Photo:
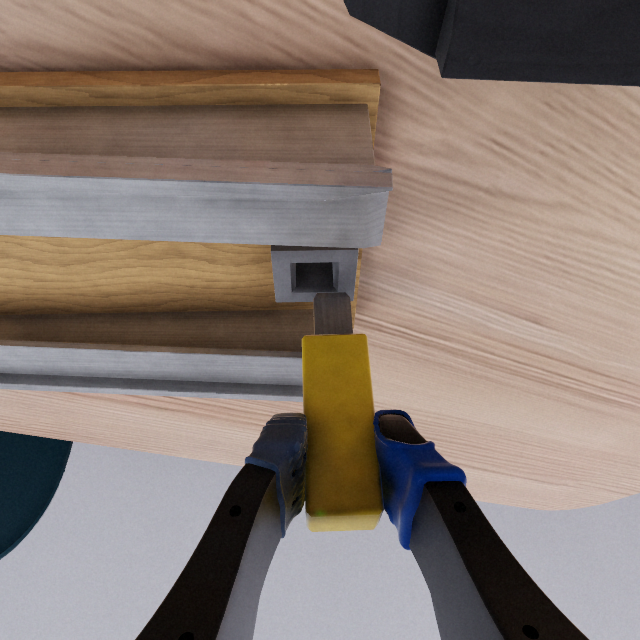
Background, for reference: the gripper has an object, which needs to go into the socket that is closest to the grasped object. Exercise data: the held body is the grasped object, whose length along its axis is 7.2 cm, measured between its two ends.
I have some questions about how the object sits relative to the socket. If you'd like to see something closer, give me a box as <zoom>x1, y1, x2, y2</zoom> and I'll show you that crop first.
<zoom>230, 200, 470, 440</zoom>
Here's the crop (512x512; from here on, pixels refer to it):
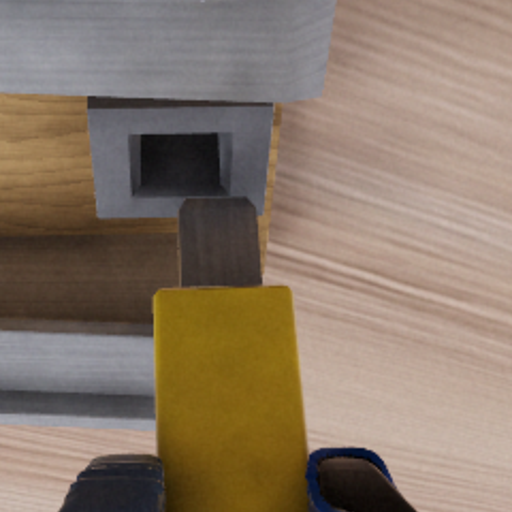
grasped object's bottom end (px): (215, 214)
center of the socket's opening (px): (180, 166)
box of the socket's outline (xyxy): [131, 135, 229, 195]
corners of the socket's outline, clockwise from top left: (131, 136), (229, 135), (226, 194), (134, 195)
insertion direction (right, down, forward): [-0.03, -0.83, 0.56]
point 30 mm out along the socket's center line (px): (185, 329)
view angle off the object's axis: 55°
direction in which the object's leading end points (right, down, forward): [-0.04, -0.84, 0.54]
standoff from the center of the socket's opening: 7.2 mm
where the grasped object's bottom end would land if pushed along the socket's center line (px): (213, 178)
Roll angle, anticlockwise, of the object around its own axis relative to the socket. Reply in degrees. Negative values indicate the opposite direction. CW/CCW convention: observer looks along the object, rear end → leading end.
0
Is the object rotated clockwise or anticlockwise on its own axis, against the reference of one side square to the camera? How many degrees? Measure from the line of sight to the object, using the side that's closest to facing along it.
3° clockwise
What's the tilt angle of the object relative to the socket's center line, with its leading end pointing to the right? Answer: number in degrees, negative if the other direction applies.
-1
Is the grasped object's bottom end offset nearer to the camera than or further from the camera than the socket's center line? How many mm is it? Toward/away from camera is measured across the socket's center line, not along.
3.4 mm further
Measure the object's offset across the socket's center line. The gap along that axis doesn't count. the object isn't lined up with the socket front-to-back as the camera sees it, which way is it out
back, away from the camera
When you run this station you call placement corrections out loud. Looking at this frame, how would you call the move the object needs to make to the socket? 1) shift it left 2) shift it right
1
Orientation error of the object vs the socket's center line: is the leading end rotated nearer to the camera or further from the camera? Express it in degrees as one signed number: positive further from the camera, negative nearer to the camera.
-1
